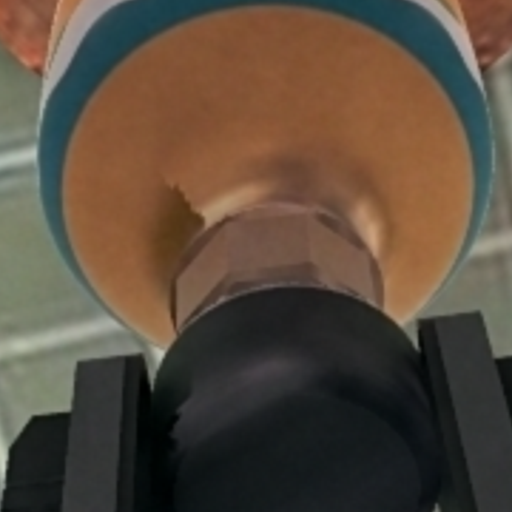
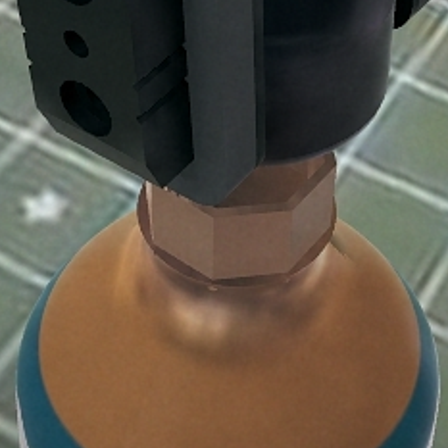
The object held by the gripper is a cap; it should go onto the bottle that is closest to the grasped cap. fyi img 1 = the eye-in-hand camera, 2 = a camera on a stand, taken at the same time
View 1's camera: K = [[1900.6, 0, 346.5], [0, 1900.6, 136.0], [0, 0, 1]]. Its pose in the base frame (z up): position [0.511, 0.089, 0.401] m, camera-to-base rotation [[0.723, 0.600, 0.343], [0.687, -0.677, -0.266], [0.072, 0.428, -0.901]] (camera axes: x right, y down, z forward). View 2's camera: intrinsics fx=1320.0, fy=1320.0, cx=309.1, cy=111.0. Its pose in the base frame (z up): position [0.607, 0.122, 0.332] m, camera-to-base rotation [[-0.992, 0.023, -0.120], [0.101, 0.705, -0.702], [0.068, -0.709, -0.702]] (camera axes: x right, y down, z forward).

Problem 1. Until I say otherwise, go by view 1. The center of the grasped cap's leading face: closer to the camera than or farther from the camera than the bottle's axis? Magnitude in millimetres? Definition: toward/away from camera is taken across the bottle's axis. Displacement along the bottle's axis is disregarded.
Closer, 3.0 mm
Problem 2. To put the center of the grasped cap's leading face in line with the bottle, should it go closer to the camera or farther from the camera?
Farther
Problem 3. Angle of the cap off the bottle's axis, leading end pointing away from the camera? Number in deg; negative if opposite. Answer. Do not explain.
-4
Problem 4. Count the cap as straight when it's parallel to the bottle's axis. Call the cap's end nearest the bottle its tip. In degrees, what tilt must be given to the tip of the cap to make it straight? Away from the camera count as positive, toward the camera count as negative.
+4°
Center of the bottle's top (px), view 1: (282, 352)
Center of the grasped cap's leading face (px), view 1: (290, 389)
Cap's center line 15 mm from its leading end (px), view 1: (296, 478)
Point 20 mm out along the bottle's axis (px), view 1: (290, 453)
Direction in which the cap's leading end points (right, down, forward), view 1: [-0.07, -0.49, 0.87]
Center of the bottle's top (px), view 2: (239, 145)
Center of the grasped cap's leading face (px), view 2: (259, 86)
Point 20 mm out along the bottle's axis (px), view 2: (244, 23)
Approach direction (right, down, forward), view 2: [-0.07, 0.71, 0.70]
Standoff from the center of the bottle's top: 12.4 mm
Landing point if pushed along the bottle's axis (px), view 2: (255, 159)
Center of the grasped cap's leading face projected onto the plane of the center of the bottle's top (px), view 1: (285, 330)
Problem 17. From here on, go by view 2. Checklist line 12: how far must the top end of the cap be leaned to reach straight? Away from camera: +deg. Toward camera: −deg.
-3°
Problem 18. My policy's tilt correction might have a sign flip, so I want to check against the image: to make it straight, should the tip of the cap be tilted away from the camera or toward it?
The tip should be tilted away from the camera.
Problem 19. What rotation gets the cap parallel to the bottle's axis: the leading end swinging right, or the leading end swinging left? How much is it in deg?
Left, 3 degrees
